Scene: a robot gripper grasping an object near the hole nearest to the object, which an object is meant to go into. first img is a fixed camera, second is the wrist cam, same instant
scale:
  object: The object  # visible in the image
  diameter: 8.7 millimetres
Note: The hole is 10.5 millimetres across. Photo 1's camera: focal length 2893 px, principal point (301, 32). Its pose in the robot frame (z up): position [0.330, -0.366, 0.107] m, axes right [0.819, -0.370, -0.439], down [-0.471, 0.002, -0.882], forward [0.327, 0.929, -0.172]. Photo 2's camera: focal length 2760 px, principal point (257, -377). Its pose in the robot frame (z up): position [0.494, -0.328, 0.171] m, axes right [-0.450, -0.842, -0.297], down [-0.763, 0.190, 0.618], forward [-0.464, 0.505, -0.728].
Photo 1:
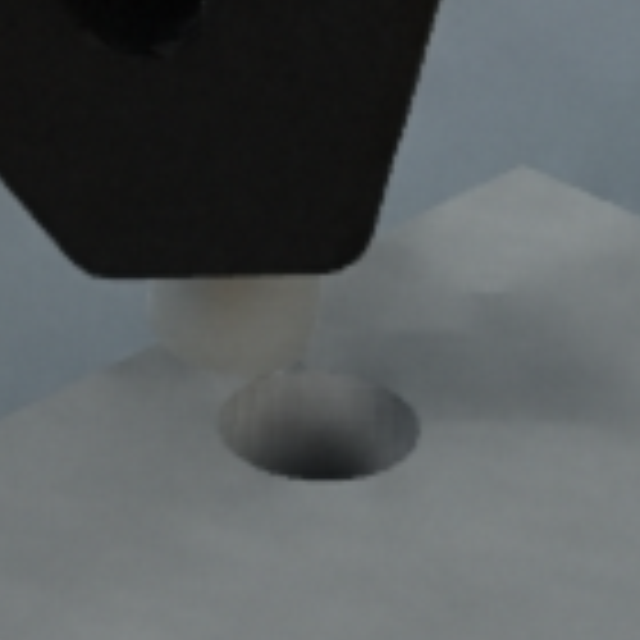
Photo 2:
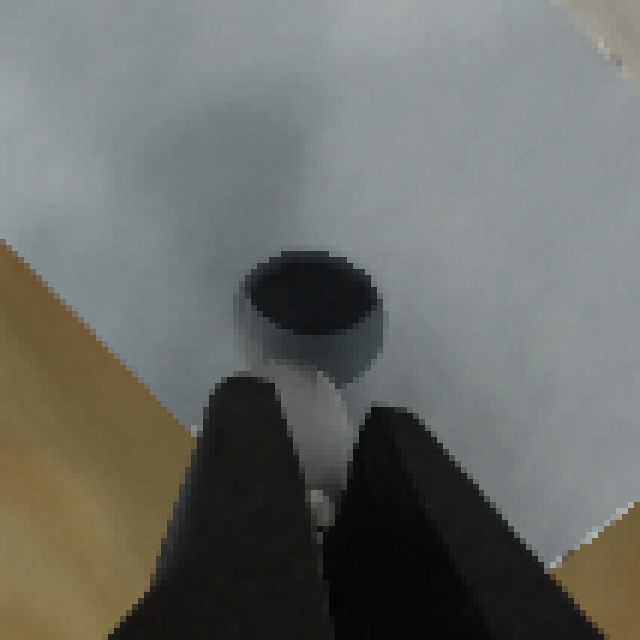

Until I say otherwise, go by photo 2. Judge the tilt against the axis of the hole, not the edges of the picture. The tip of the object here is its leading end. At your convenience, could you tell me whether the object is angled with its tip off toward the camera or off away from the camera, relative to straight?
Away
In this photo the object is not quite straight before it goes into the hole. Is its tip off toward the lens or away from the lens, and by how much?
Away from the lens, 8°
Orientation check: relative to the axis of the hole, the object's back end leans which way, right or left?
right
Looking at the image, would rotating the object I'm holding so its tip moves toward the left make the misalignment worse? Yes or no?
Yes
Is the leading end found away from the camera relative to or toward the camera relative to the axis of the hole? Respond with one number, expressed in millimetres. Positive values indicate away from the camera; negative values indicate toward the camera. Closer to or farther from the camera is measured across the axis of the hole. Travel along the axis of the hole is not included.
5
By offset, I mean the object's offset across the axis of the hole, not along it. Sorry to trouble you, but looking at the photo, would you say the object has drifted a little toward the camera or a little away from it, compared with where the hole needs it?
away
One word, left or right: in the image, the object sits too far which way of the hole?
left
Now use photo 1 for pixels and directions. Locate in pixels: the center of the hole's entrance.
(318, 424)
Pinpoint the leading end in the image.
(231, 318)
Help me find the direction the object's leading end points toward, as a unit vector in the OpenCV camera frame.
[-0.18, 0.80, 0.57]
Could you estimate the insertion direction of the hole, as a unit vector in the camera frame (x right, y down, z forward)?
[-0.04, 0.91, 0.41]
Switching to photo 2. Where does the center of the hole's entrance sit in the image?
(308, 322)
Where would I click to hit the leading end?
(279, 422)
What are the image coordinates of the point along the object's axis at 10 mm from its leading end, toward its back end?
(302, 481)
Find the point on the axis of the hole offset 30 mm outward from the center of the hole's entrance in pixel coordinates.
(284, 558)
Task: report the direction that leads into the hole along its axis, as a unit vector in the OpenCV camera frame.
[0.06, -0.20, 0.98]
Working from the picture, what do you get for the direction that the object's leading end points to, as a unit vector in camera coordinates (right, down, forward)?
[-0.14, -0.08, 0.99]
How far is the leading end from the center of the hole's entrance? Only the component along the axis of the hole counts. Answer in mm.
5 mm
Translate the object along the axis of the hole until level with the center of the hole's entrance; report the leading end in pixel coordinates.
(283, 384)
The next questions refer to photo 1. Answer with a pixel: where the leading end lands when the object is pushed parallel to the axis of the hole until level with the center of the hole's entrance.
(227, 408)
